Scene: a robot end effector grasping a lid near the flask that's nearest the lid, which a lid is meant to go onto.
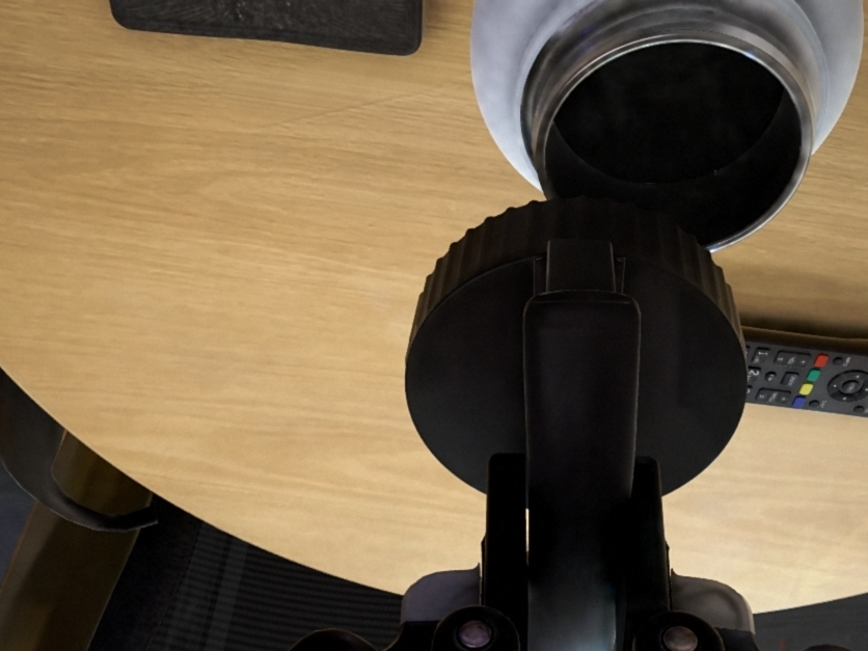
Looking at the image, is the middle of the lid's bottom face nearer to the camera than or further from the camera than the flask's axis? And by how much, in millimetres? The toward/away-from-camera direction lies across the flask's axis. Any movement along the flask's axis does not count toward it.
Further, 23.9 mm

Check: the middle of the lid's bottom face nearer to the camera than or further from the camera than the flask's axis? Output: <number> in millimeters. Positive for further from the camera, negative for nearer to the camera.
23.9

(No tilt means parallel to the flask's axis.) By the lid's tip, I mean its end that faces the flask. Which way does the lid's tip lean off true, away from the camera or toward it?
Away

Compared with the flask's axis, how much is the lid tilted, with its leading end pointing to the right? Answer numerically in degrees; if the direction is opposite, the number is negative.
0
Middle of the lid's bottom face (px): (574,336)
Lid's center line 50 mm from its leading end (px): (573,504)
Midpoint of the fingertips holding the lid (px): (573,493)
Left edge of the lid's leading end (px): (416,345)
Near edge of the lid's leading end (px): (561,194)
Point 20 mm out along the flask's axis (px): (678,218)
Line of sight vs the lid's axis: 37 deg
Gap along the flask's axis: 27.5 mm
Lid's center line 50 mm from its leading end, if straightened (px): (574,532)
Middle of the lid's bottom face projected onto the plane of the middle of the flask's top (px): (573,250)
